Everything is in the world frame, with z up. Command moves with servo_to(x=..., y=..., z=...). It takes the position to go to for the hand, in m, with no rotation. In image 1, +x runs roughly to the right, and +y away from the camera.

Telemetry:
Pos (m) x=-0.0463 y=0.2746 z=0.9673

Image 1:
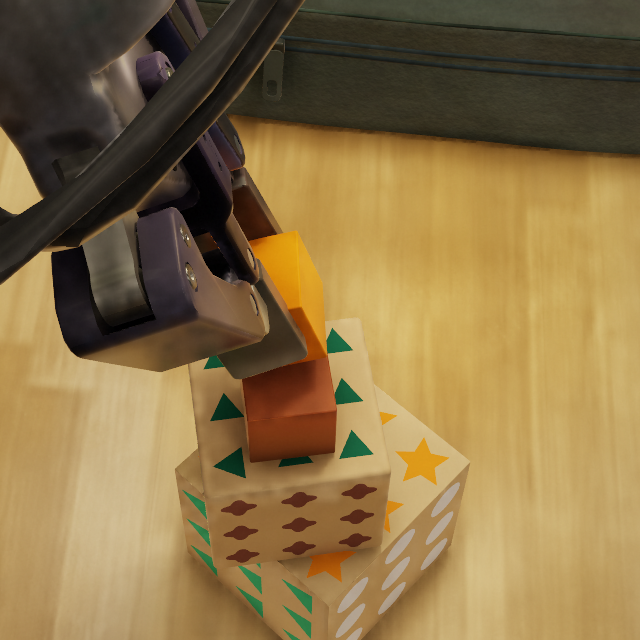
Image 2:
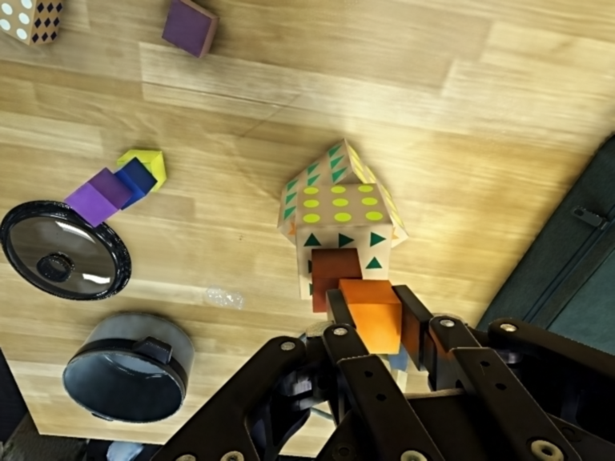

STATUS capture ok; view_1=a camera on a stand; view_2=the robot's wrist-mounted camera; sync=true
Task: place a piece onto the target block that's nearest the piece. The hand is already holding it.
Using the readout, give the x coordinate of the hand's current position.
-0.0463 m
